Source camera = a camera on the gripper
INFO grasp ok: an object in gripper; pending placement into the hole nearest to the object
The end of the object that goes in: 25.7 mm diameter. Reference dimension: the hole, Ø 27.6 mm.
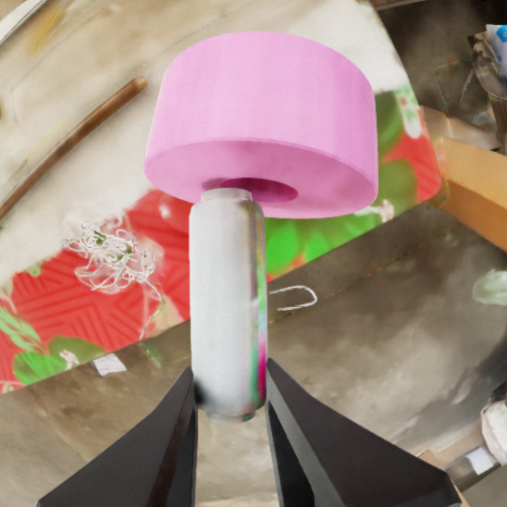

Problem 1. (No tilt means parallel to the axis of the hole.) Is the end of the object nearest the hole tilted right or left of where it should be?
left
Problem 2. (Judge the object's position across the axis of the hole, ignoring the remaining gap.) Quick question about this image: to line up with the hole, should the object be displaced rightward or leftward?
It should be displaced rightward.
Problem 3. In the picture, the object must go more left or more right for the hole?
More right
